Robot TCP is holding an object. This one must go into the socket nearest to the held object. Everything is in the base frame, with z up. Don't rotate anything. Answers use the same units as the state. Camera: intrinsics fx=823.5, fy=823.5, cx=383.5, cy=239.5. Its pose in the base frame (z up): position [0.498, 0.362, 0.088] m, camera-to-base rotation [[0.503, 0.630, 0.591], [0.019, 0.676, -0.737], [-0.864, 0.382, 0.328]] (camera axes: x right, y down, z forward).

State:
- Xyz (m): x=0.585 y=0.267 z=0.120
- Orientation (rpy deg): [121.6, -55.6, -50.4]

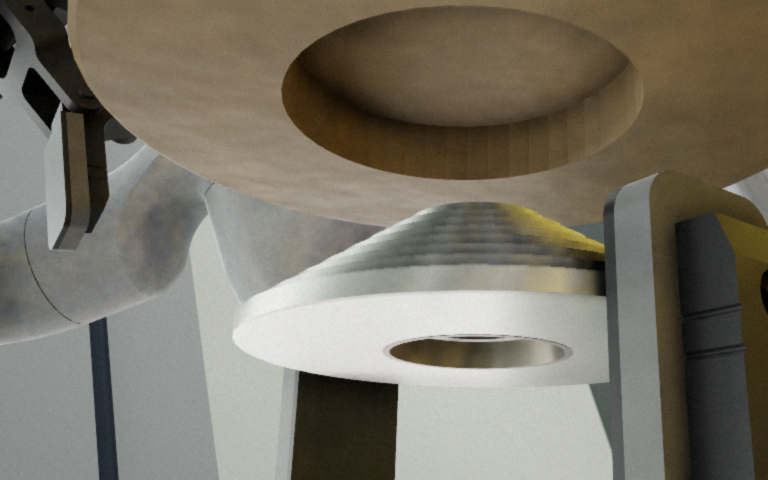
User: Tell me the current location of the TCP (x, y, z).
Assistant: x=0.585 y=0.267 z=0.120
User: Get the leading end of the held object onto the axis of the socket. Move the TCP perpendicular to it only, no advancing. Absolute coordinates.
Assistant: x=0.586 y=0.265 z=0.124
